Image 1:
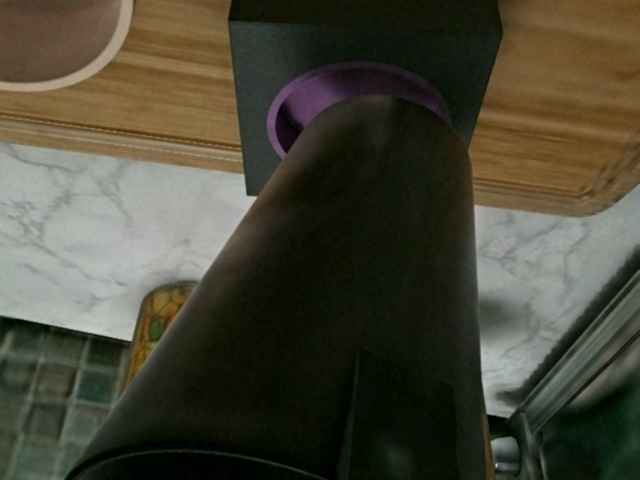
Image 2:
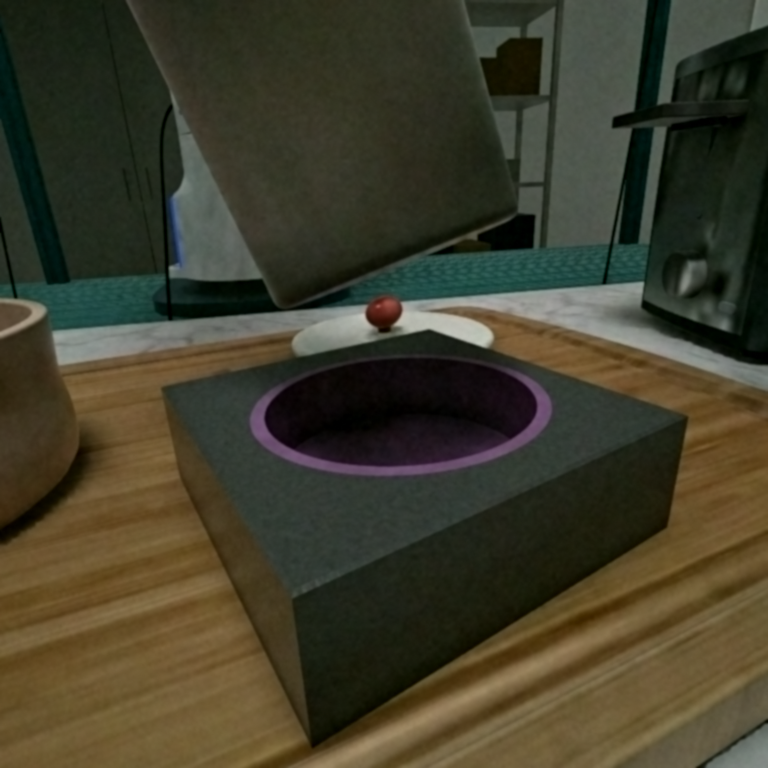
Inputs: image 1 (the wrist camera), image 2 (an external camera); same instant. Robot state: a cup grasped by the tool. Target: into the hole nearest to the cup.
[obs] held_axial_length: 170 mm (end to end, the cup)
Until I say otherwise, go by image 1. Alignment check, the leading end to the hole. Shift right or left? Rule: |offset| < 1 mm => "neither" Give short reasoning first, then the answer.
Leading end at (381, 172), hole at (358, 130)
Gap along the axis ≈ 35.1 mm
Pushed straight in, it lands at (380, 111)
Its miss has a component of 21.9 px right
Scale that way ≈ 2.25 px/mm
Offset = 21.9 / 2.25 = 9.7 mm
=> Left

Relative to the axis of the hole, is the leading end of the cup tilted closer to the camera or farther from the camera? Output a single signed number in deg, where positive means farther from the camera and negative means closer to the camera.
19

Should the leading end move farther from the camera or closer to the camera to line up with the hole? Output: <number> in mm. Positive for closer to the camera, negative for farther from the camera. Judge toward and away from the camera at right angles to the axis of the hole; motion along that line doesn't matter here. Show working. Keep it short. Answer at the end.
Image 1: leading end at (381, 172), hole at (358, 130)
Image 2: leading end at (398, 264), hole at (400, 399)
Let g be the gap along the axis, d the offset away from image 1's camera, and s the offset to the right in image 1
s ≈ 9.7 mm
In image 1 it looks 16.7 mm out along the axis: 0.71 g + 0.7 d - 0.02 s = 16.7
In image 2 it looks 38.2 mm out along the axis: 0.92 g - 0.31 d + 0.24 s = 38.2
Solving: g = 35.1 mm, d = -11.5 mm
=> -11.5

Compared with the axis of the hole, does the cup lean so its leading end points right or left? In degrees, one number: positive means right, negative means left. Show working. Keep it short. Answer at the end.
Leading end at (381, 172)
50 mm back along its center line: (360, 243)
If it were straight, that would be at (383, 276)
The difference has a component of 23.0 px left
At about 2.82 px/mm, that's 23.0 / 2.82 = 8.2 mm
Its back end leans asin(8.2 / 50) = 9° that way, so its leading end points right
=> 9

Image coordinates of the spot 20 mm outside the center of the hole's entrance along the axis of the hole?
(358, 164)

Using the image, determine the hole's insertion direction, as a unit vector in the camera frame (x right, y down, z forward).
[0.04, -0.82, 0.57]

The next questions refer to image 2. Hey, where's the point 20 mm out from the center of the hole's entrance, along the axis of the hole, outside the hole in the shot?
(398, 330)

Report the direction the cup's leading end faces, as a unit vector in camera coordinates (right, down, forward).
[0.37, 0.91, 0.18]

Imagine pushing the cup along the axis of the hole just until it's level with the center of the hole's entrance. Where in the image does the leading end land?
(401, 380)

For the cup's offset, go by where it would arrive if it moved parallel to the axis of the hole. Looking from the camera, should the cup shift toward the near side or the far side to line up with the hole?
Near side

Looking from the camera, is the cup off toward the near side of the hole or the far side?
Far side
